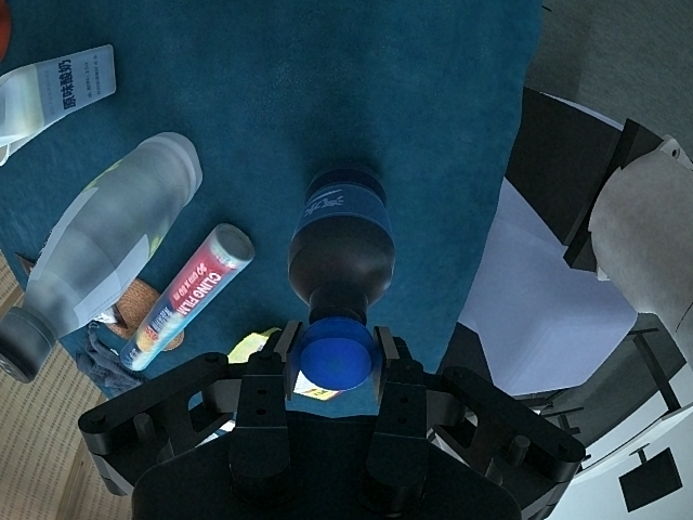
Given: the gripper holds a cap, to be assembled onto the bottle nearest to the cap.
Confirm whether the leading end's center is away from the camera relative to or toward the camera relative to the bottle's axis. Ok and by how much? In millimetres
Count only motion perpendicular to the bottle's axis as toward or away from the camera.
away, 6.8 mm

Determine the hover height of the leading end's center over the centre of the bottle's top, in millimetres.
7.9 mm

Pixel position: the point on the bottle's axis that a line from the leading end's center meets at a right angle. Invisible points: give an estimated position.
(337, 337)

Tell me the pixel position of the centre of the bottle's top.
(337, 324)

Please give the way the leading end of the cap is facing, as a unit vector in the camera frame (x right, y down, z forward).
[0.00, -0.29, 0.96]

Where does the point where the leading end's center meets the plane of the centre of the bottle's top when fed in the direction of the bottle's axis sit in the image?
(337, 333)

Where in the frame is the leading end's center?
(337, 346)

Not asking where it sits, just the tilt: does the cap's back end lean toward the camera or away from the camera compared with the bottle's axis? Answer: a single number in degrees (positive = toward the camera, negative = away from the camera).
22

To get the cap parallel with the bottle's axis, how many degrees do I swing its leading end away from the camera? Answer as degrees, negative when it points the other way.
-22

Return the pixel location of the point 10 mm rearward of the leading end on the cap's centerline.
(336, 358)
